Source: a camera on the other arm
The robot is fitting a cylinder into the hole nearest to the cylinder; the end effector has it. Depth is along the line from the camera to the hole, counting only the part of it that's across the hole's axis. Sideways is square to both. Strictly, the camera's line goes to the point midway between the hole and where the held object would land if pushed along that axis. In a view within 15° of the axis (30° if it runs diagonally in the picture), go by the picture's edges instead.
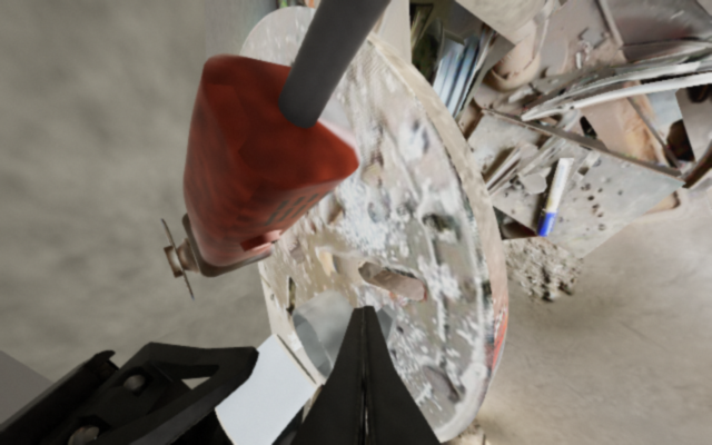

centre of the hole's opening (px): (310, 344)
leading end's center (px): (296, 358)
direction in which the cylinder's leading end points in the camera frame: [0.67, -0.55, 0.50]
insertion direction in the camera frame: [0.73, -0.31, 0.61]
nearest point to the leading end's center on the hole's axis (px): (296, 355)
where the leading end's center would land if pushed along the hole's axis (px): (309, 347)

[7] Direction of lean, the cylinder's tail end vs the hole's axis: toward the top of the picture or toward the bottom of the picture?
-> down

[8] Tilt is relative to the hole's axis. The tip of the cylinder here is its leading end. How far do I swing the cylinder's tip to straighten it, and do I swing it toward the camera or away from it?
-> 11°, away from the camera

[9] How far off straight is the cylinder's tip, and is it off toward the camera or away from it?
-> 11°, toward the camera

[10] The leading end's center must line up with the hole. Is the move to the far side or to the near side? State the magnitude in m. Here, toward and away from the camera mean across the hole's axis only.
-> Can't tell exactly from this view: probably between 0.0080 m to the near side and 0.0020 m to the far side. I'd look again from closer, or from another side.

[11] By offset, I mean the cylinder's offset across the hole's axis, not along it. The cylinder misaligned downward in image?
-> Yes

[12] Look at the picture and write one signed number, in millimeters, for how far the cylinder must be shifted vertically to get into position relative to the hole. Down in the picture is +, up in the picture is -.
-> -1.0 mm
